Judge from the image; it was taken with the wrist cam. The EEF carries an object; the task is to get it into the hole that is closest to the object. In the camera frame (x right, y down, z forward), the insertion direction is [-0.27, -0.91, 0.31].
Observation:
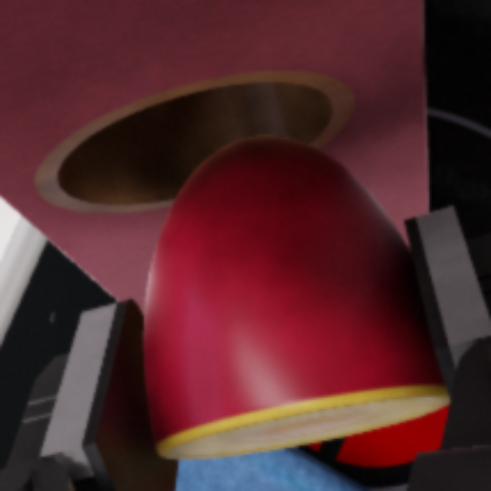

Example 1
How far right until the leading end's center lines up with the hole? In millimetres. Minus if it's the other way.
-7.3
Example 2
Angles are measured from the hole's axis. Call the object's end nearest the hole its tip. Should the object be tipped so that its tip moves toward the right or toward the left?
Its tip should move toward the left.
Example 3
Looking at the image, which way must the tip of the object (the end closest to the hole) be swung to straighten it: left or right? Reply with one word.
left
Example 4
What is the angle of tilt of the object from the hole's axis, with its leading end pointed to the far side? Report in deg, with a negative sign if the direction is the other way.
-1.5
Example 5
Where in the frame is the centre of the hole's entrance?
x=197, y=148
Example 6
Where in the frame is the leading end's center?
x=251, y=141
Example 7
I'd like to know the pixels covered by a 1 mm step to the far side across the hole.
2.5
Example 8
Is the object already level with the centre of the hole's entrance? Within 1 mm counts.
yes
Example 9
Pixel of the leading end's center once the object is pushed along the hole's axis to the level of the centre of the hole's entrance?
x=249, y=137
